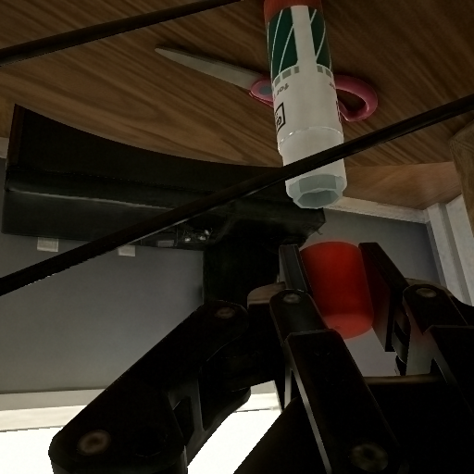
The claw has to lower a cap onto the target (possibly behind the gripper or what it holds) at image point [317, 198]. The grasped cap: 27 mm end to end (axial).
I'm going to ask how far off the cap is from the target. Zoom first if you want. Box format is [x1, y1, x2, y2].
[254, 160, 474, 380]
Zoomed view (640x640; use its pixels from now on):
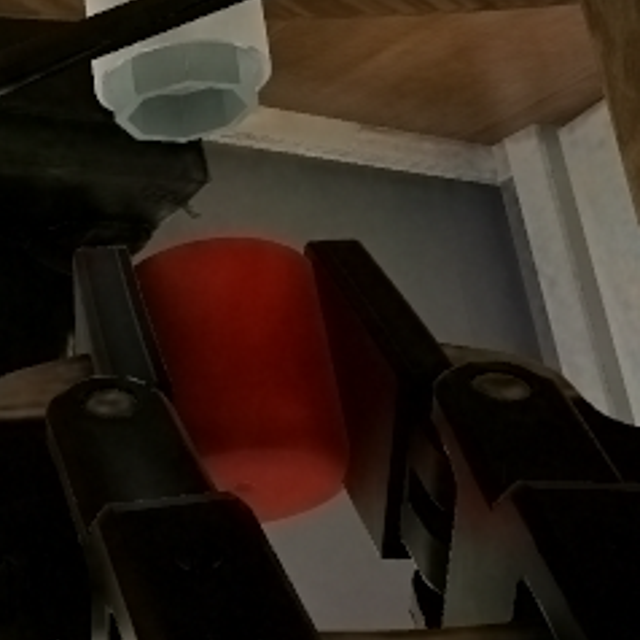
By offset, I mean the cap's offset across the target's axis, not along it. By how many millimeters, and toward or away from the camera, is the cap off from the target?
2 mm away from the camera.
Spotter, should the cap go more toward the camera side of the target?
Yes
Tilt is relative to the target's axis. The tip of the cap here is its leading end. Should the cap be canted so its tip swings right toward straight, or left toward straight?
Right
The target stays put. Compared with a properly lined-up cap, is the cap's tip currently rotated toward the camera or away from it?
The tip is rotated 13.6° away from the camera.
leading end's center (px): x=212, y=293
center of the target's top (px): x=186, y=112
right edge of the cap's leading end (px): x=318, y=278
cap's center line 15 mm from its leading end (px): x=229, y=399
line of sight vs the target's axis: 65.2 degrees
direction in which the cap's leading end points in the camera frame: [-0.03, -0.82, 0.57]
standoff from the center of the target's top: 25 mm
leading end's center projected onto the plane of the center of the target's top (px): x=189, y=117
